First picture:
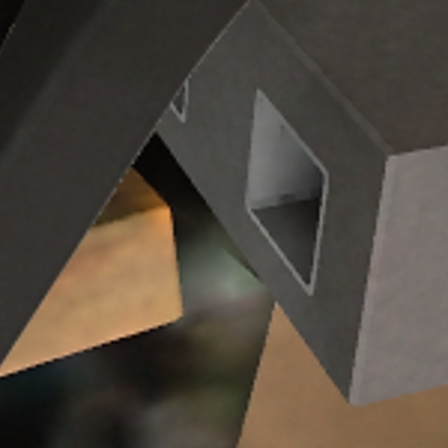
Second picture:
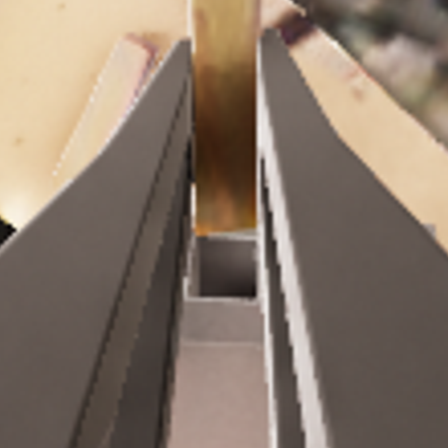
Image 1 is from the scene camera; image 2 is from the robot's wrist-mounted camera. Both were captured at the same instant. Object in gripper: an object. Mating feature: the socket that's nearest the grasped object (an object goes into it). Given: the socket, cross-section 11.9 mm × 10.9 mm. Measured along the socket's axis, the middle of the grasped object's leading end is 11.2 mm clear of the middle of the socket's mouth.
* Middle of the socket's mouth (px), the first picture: (284, 191)
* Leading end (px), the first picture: (152, 233)
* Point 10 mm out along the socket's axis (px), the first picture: (167, 213)
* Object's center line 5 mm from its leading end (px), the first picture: (92, 251)
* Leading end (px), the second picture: (225, 209)
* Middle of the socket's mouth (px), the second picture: (224, 266)
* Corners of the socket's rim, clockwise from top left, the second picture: (195, 236), (259, 239), (256, 300), (186, 296)
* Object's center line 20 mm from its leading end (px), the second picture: (225, 107)
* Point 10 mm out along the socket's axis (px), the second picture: (225, 223)
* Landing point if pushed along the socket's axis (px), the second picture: (224, 258)
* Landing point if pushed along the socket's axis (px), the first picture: (283, 208)
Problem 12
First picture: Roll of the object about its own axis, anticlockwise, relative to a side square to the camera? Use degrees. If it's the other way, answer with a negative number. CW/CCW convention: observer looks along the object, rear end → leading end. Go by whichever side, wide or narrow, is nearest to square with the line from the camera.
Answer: -30
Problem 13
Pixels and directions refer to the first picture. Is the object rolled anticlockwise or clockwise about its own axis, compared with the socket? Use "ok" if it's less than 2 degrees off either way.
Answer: Anticlockwise
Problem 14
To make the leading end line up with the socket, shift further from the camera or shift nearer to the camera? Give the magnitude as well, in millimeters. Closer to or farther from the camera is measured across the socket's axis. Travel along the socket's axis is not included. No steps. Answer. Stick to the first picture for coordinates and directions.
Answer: 1 mm nearer
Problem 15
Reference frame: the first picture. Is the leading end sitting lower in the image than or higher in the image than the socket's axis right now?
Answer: Lower
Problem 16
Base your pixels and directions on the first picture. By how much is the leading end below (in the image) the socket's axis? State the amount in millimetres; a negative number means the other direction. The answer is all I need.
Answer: +1
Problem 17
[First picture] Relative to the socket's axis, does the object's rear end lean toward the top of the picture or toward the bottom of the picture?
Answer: Down
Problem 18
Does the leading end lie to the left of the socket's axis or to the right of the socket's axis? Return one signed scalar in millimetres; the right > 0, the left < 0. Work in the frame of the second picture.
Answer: 0
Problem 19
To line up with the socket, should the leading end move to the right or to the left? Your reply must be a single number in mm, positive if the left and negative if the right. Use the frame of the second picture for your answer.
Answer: 0
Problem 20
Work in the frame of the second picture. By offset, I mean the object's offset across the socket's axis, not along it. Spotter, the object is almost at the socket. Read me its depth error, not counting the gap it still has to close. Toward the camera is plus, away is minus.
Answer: -2 mm
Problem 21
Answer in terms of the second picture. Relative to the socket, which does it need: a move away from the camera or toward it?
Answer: toward
